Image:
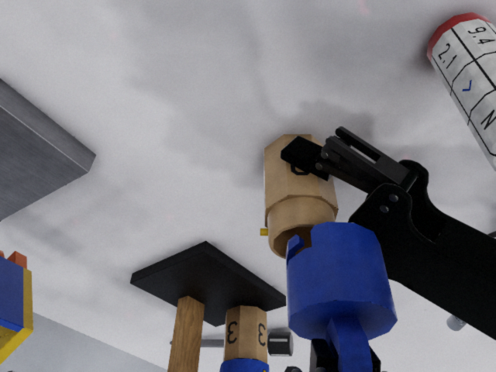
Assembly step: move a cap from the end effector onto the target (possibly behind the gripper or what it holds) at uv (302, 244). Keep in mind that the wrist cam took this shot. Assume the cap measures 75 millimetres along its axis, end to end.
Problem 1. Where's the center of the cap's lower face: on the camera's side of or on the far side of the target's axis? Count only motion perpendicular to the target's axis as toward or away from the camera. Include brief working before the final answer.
Leading end at (331, 249), target at (302, 244)
Gap along the axis ≈ 7.2 mm
Pushed straight on, it lands at (330, 237)
Its miss has a component of 3.9 px towards the camera
Scale that way ≈ 1.02 px/mm
Offset = 3.9 / 1.02 = 3.8 mm
So: Camera's side
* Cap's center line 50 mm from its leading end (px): (344, 344)
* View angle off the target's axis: 56 degrees
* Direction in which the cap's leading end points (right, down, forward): [0.04, -0.74, 0.68]
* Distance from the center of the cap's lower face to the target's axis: 15.6 mm
